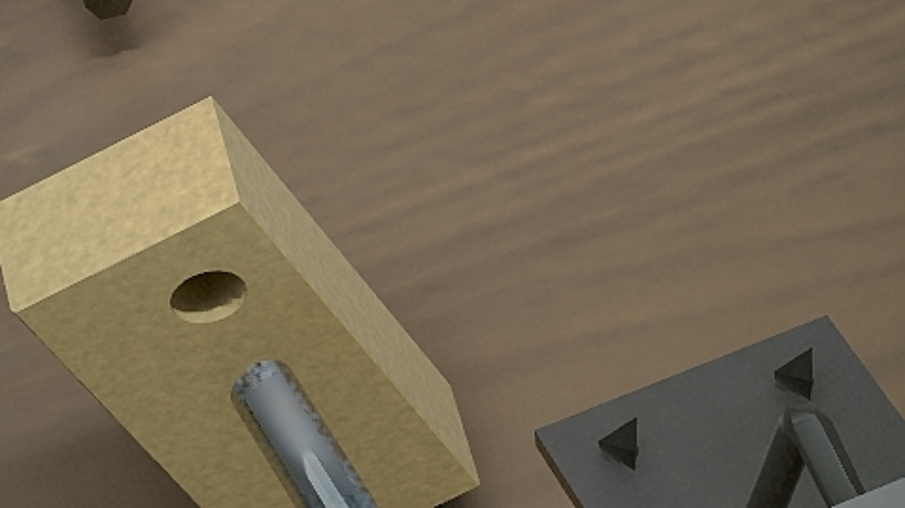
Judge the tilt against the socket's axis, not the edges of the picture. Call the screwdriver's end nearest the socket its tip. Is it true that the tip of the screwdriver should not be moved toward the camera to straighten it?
No
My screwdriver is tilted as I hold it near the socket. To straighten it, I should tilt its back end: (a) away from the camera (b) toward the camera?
a
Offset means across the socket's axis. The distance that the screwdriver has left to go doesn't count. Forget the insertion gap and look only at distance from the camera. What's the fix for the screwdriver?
Move it away from the camera.
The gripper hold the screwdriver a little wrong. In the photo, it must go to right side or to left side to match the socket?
Left side
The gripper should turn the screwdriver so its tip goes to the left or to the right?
So the tip goes to the right.
